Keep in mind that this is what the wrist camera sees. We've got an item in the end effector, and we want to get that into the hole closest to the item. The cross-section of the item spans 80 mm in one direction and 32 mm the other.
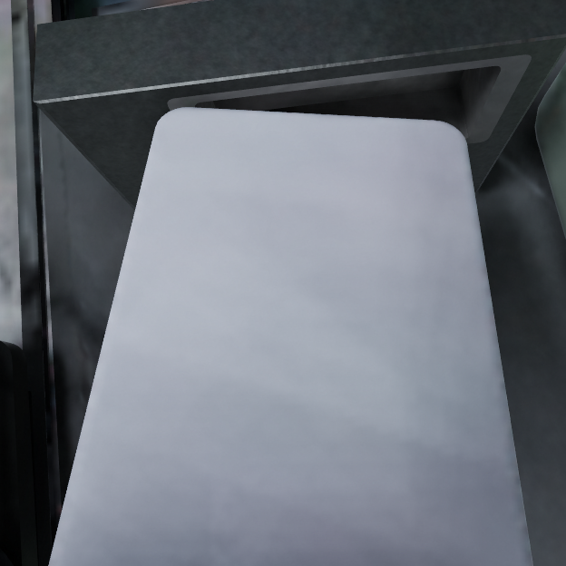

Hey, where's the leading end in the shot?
(308, 154)
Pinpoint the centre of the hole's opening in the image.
(343, 123)
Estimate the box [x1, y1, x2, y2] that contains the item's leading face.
[172, 103, 452, 196]
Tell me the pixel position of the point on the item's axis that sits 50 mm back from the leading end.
(301, 308)
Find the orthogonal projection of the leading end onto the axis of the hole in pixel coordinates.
(348, 165)
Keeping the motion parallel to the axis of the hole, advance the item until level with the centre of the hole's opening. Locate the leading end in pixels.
(304, 109)
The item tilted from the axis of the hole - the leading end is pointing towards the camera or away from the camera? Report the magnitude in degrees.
away, 15°
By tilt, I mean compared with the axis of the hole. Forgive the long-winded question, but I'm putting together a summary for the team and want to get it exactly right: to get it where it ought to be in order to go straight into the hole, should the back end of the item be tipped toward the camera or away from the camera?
Away
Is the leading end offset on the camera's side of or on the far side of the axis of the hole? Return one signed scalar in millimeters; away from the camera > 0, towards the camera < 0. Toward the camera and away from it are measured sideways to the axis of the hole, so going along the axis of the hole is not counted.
-10.3
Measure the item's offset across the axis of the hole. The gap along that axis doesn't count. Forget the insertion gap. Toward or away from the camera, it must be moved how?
Away from the camera
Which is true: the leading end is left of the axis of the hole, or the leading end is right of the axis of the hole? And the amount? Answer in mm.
left, 11.4 mm
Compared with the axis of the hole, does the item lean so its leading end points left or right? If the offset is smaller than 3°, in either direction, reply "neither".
right
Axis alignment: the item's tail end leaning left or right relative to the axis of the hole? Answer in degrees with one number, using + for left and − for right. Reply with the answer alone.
5
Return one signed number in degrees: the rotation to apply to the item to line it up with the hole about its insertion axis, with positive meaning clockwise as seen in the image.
-6
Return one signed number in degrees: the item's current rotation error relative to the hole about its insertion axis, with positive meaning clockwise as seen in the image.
6
